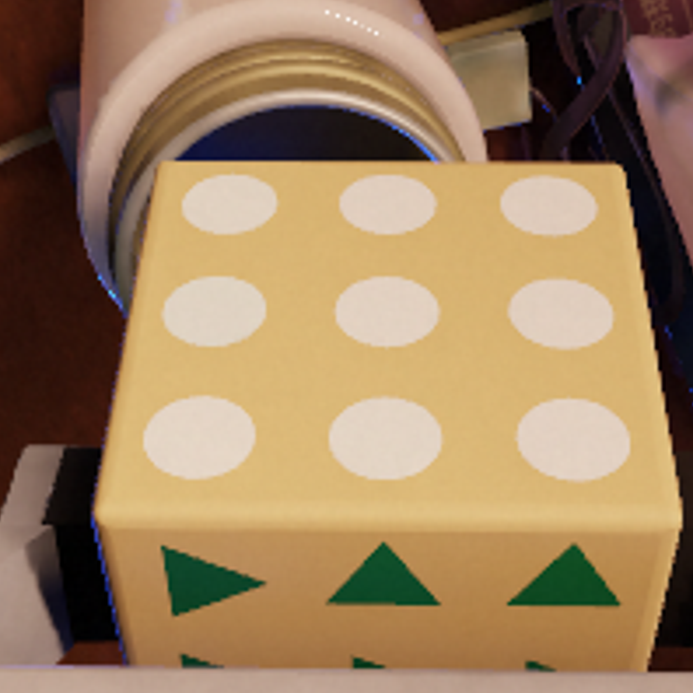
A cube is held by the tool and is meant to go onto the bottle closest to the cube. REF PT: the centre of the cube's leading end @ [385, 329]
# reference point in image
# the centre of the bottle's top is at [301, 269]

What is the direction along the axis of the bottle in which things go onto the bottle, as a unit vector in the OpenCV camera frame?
[-0.13, -0.60, 0.79]

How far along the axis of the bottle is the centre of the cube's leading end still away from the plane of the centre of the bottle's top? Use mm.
18 mm

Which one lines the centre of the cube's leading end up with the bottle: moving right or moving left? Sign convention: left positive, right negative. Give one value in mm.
9

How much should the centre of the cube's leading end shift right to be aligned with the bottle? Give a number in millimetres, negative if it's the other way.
-9

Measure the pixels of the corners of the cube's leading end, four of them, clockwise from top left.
[153, 154], [624, 156], [573, 471], [196, 467]

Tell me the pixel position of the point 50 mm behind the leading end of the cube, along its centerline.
[383, 629]

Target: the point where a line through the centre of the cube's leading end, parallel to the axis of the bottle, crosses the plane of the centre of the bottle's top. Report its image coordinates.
[366, 265]

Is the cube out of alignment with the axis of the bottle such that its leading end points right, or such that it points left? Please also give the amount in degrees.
Right, 11°

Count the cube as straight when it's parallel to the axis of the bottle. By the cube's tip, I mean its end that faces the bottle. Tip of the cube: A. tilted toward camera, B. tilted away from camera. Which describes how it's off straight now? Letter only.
A

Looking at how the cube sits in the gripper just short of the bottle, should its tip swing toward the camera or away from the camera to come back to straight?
Its tip should swing 10° away from the camera.

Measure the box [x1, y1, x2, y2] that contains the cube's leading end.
[153, 154, 624, 471]
